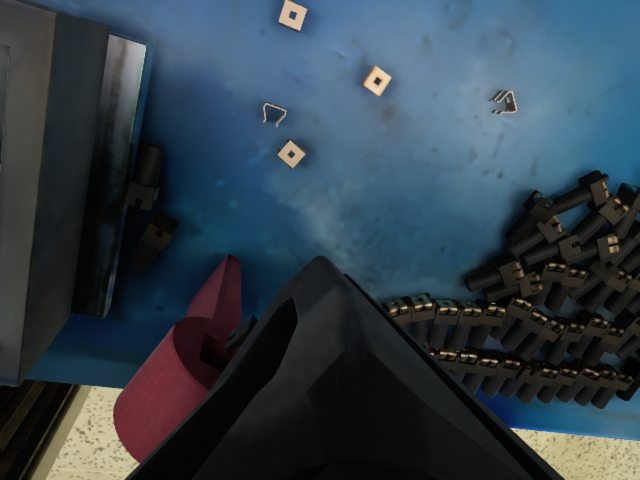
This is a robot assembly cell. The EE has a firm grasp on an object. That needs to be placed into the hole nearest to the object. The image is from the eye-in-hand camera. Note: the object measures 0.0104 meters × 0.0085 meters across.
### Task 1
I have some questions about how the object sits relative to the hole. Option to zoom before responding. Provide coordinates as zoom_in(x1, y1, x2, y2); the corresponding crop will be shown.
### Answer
zoom_in(170, 290, 300, 420)
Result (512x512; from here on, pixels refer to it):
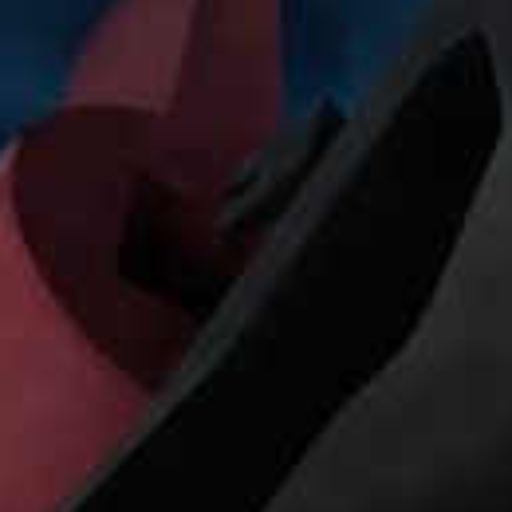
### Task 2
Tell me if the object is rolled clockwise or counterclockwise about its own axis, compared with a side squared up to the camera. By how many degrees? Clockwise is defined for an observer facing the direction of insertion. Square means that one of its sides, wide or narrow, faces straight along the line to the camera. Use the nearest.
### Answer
19° counterclockwise
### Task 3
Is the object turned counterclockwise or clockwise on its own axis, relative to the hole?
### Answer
clockwise
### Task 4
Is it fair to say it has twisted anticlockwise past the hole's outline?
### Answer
No
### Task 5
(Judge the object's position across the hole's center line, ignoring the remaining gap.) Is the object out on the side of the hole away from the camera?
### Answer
No
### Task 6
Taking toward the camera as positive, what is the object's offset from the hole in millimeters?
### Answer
2.9 mm
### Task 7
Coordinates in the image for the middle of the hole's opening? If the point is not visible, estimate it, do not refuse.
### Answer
[215, 269]
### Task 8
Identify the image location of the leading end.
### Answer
[283, 258]
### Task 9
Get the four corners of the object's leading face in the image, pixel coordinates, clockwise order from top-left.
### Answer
[236, 168], [351, 273], [332, 353], [208, 242]
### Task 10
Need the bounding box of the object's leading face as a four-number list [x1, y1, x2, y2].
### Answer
[208, 168, 351, 353]
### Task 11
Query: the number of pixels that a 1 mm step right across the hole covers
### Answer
15.6
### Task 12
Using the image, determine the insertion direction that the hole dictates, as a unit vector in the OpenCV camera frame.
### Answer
[-0.63, 0.75, 0.20]
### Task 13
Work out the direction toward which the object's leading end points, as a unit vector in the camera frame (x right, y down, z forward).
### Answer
[-0.74, 0.64, 0.22]
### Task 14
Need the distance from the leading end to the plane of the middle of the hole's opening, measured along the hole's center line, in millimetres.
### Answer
5.2
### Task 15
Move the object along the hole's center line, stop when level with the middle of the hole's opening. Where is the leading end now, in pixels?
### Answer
[233, 317]
